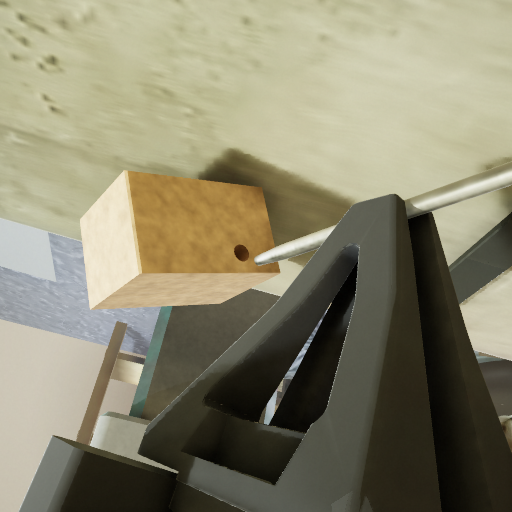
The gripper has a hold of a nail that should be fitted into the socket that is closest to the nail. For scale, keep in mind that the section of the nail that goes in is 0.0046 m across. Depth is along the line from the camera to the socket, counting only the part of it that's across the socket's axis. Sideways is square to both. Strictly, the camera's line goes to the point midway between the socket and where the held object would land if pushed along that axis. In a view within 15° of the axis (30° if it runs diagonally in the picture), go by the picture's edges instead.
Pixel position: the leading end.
(258, 260)
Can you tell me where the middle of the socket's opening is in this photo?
(241, 252)
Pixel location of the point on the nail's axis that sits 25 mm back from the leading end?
(314, 241)
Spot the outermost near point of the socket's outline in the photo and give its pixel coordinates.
(235, 256)
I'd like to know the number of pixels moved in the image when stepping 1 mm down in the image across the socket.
3.2
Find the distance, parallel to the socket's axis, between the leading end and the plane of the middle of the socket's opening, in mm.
1.9 mm
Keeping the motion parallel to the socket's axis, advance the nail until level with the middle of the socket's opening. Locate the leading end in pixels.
(254, 262)
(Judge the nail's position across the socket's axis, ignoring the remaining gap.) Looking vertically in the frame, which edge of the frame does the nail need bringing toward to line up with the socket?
The top edge
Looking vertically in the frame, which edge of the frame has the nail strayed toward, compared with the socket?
The bottom edge
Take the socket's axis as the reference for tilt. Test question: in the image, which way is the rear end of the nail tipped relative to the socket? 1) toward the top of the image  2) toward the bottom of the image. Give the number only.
2
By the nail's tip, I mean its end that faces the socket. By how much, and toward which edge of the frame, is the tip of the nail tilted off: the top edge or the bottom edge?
7° toward the top edge
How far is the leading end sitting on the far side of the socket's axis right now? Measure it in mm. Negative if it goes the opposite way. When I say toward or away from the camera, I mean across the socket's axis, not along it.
+2.8
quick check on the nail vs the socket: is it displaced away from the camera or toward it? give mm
away from the camera, 2.8 mm
